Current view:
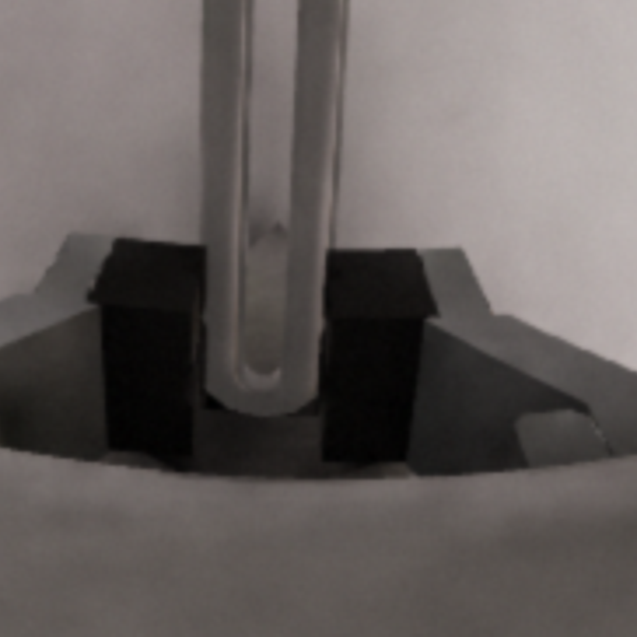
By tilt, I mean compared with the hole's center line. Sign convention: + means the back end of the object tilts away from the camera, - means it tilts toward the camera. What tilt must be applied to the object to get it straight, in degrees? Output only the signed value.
+6

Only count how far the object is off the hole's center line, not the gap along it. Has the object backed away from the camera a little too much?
No

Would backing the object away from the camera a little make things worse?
No
